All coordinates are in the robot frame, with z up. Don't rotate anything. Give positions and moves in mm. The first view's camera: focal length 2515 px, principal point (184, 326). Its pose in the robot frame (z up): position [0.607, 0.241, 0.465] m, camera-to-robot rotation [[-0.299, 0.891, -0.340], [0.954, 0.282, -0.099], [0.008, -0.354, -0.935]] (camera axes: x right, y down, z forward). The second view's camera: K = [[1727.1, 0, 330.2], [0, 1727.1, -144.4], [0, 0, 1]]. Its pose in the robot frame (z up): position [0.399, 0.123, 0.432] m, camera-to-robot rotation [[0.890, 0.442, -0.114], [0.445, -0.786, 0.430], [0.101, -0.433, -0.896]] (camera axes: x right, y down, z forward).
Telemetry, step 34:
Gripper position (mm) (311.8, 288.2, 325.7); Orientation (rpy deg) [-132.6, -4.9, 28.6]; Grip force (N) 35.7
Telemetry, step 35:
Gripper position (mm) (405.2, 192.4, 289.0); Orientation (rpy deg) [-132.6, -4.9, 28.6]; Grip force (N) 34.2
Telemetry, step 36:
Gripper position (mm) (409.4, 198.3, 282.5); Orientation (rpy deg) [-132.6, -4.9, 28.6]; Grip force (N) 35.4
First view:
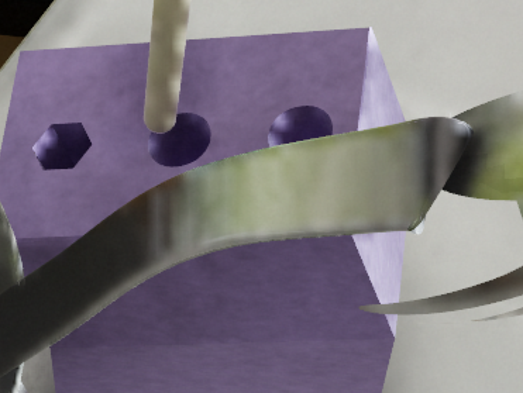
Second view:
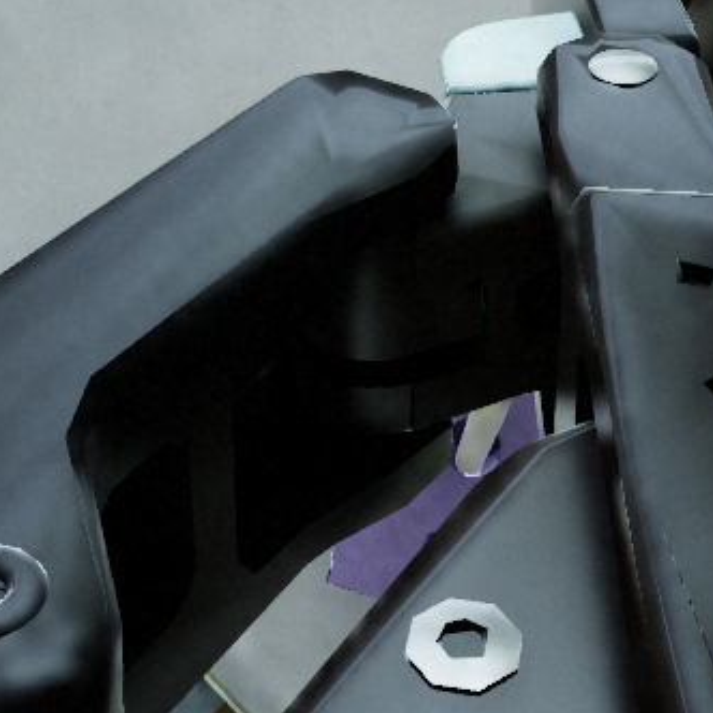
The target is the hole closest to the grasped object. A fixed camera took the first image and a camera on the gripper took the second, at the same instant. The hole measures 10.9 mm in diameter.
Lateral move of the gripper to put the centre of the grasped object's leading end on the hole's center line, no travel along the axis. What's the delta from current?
(-0.4, 1.9, 0.6)
